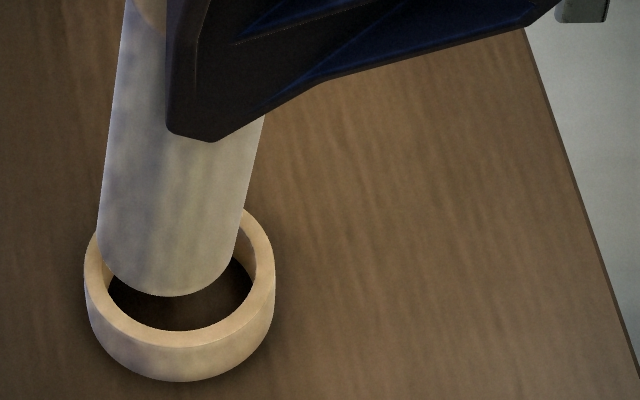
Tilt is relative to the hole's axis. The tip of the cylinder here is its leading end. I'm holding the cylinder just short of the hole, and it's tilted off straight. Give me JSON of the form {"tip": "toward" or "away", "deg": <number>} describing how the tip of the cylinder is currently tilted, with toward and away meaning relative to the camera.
{"tip": "away", "deg": 4}
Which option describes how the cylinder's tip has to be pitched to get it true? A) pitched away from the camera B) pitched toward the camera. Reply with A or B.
B
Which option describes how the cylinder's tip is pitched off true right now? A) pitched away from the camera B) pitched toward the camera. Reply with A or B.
A
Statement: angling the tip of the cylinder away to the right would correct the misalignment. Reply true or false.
true
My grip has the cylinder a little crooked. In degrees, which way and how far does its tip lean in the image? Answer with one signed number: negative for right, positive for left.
7°
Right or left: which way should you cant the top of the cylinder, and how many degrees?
Left, 7 degrees
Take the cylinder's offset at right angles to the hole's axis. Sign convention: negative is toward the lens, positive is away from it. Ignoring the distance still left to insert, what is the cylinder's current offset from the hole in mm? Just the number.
3.8
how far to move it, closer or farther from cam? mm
closer, 3.8 mm
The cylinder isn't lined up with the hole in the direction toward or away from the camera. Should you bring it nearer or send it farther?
Nearer
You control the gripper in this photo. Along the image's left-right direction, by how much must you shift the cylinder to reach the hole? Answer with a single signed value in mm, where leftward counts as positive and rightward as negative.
-2.6 mm
